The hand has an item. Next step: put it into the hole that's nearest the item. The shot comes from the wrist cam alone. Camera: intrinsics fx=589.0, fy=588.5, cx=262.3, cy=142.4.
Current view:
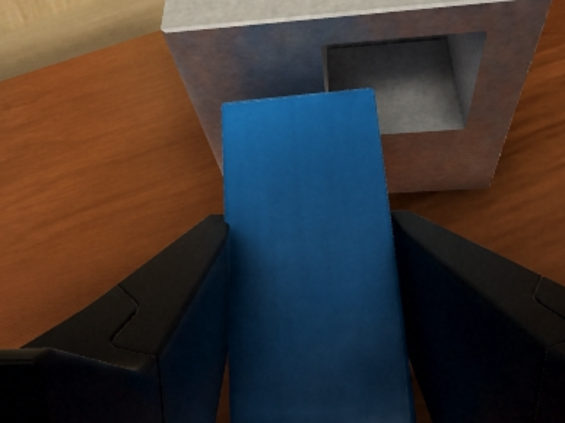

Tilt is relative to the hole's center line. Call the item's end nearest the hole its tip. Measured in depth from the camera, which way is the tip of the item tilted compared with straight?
Toward the camera
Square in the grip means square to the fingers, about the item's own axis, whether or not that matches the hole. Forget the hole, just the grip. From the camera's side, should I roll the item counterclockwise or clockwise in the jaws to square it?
clockwise
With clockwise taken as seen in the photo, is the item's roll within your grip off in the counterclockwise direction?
Yes
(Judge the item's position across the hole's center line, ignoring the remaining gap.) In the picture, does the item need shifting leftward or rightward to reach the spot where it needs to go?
It needs shifting rightward.
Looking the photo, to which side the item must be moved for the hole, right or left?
Right
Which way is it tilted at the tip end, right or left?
left
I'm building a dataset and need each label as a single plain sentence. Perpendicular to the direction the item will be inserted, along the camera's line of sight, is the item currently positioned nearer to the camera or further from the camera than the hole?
It is positioned further from the camera.
